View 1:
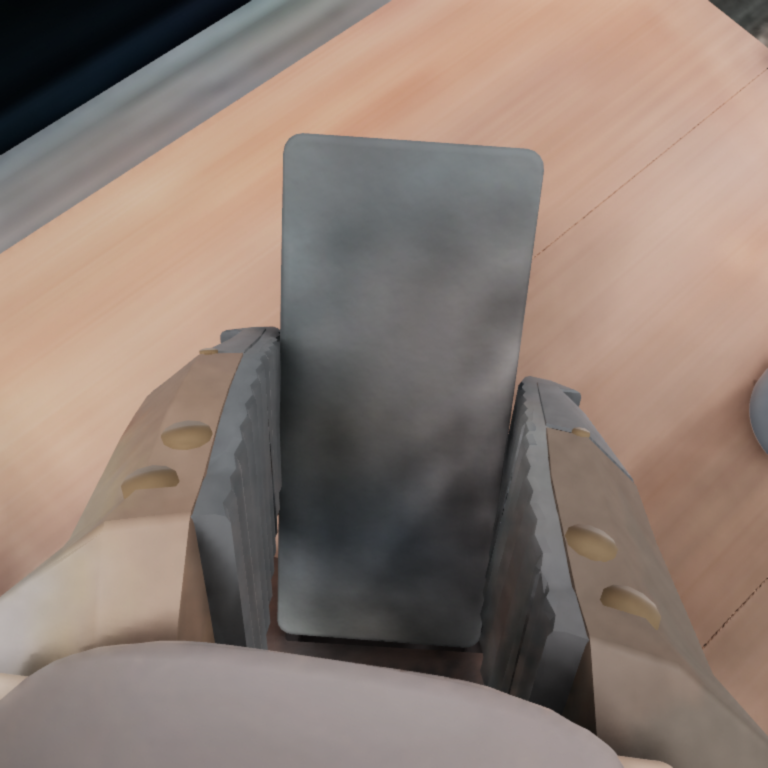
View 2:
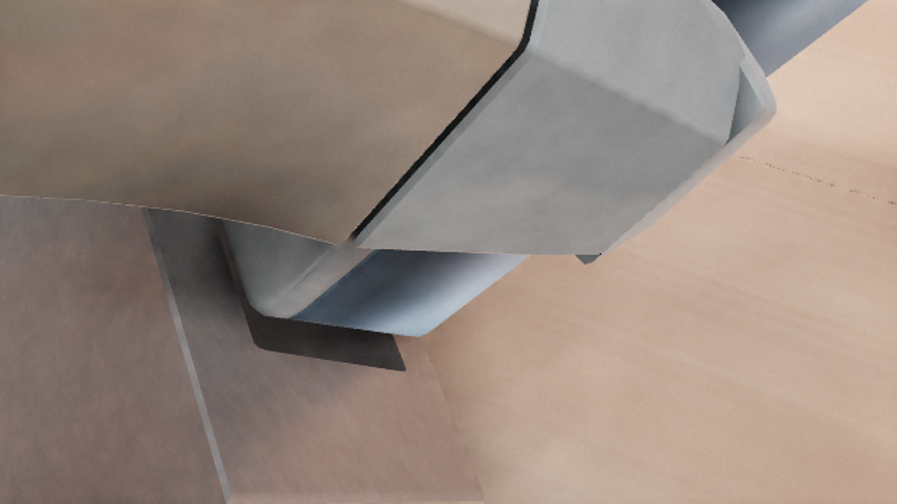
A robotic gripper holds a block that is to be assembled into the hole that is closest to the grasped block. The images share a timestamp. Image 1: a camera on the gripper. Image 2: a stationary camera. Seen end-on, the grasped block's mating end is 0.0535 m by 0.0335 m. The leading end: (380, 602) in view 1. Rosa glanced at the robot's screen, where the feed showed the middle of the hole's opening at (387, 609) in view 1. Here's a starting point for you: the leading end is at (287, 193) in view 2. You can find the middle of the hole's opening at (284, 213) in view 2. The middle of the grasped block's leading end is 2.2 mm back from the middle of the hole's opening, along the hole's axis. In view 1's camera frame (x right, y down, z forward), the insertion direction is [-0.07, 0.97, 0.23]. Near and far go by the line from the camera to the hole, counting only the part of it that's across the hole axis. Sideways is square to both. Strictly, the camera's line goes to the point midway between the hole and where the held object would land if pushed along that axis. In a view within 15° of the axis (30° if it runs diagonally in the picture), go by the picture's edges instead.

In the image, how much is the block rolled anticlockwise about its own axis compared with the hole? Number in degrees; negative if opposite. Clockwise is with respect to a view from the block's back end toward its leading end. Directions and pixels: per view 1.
-1.2

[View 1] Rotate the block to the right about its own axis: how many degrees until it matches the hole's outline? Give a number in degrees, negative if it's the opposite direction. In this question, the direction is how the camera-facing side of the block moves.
1.2

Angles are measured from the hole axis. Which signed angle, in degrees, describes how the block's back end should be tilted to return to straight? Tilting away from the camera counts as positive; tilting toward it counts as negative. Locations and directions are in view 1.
+5.1°

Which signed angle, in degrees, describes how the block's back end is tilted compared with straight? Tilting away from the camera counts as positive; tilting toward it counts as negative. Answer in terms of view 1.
-5.1°

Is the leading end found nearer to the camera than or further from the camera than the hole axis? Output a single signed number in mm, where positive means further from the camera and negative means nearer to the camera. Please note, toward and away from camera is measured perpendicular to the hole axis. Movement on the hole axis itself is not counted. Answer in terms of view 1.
-0.6

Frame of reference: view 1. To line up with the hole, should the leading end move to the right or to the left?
right

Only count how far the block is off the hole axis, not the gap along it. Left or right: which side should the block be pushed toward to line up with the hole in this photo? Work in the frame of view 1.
right
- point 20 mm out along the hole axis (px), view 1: (392, 545)
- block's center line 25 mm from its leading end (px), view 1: (386, 526)
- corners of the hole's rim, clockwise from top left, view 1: (301, 572), (473, 583), (490, 653), (283, 640)
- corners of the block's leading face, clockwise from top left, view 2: (163, 42), (317, 98), (411, 341), (248, 320)
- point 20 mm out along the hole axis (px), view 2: (375, 140)
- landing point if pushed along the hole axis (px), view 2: (278, 201)
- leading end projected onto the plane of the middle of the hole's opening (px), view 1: (379, 609)
